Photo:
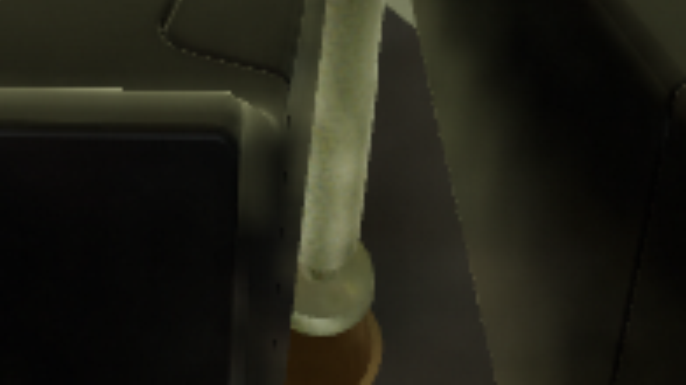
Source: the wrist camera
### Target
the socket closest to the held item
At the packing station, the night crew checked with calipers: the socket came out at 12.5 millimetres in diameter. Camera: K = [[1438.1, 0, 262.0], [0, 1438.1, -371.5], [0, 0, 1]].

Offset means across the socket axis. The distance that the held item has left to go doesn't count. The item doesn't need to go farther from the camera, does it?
No, it doesn't.
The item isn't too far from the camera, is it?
Yes, it is.
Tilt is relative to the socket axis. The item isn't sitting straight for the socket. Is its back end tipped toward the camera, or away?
Toward
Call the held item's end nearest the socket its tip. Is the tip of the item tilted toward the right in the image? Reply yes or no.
no
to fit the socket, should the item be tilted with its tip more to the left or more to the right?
right
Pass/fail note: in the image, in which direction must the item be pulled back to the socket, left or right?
Left
